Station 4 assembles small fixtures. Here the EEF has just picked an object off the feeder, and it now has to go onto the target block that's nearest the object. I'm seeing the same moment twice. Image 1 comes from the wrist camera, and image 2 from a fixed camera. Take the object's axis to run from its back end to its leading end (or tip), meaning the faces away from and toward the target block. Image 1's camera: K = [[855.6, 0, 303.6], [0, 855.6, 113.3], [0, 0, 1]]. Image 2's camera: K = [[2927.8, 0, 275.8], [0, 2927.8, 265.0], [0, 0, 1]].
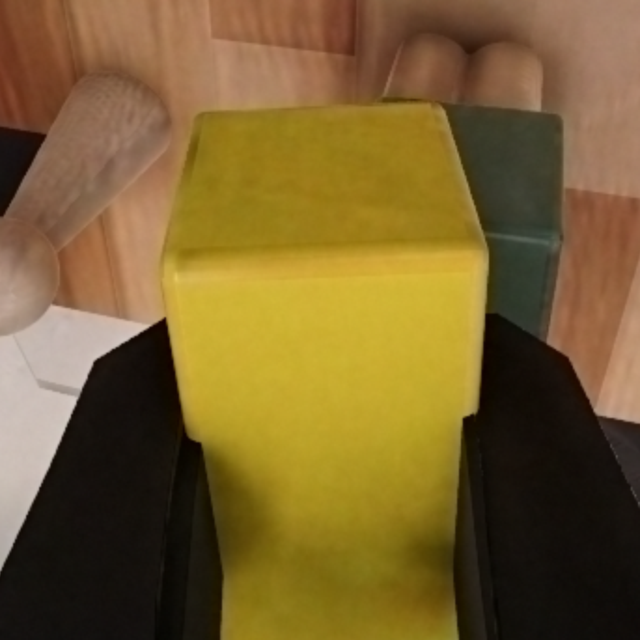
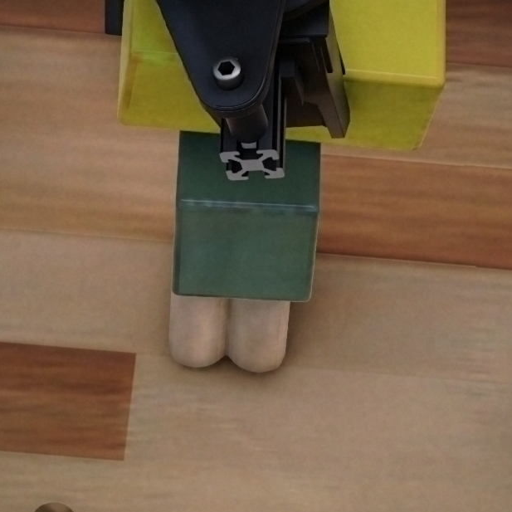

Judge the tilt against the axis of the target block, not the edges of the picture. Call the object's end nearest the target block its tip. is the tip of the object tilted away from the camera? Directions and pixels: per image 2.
yes

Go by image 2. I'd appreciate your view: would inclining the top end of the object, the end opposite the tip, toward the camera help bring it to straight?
No

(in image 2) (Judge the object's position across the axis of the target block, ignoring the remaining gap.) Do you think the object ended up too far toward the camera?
No

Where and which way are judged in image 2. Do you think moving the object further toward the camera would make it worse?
No

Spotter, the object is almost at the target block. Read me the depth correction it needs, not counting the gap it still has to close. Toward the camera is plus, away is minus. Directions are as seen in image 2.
+14.3 mm

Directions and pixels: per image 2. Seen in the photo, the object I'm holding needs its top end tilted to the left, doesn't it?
Yes

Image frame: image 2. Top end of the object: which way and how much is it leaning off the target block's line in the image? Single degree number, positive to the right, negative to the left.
5°

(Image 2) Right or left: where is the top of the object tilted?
right

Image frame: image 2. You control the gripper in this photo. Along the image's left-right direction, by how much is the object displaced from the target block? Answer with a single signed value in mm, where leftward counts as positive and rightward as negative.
-3.0 mm

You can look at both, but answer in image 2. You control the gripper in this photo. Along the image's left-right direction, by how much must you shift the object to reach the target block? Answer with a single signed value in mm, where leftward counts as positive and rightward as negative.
+3.0 mm
